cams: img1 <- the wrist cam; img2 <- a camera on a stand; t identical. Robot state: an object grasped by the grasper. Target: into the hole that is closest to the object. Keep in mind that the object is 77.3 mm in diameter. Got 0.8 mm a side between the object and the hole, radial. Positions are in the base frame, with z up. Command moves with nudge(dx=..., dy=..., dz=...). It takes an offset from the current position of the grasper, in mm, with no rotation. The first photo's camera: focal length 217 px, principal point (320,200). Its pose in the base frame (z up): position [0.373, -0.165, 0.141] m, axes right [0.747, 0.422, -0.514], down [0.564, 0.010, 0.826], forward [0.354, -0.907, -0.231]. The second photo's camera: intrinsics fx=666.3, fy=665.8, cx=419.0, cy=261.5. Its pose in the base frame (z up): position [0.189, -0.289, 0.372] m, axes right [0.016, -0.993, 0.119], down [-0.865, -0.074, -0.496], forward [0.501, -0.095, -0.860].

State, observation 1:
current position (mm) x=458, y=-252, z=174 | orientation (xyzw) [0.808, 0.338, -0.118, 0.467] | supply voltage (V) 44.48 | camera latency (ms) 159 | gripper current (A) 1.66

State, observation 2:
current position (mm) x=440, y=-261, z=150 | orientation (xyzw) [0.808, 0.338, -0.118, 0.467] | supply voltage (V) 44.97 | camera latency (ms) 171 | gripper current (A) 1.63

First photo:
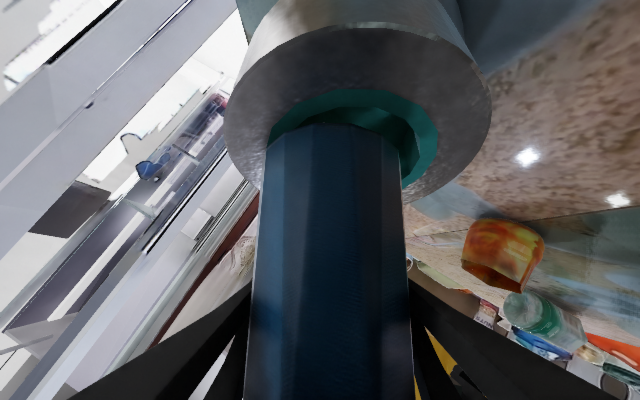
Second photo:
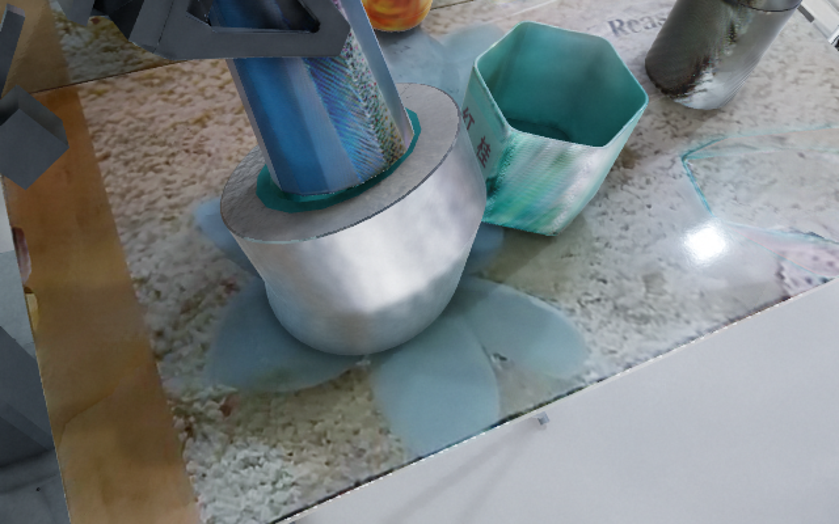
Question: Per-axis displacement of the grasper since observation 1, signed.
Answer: x=-18, y=-9, z=-24
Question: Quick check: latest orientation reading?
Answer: [0.808, 0.338, -0.118, 0.467]
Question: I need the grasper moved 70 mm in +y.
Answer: nudge(dx=0, dy=70, dz=0)
